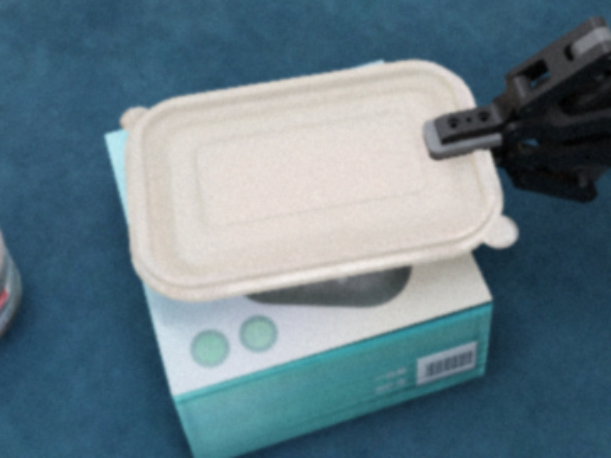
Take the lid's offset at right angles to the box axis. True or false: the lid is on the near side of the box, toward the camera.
False
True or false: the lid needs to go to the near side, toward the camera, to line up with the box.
True
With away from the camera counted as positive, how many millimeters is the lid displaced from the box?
5 mm
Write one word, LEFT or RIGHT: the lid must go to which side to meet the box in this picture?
LEFT
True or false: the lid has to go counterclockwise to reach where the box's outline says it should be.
True.
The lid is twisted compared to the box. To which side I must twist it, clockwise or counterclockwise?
Counterclockwise
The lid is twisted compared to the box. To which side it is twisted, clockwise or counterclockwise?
Clockwise
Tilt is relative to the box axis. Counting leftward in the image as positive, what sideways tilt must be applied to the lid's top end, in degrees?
-2.2°
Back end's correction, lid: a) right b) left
a
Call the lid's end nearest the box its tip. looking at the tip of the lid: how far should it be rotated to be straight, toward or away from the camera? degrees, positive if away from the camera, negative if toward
+3.6°
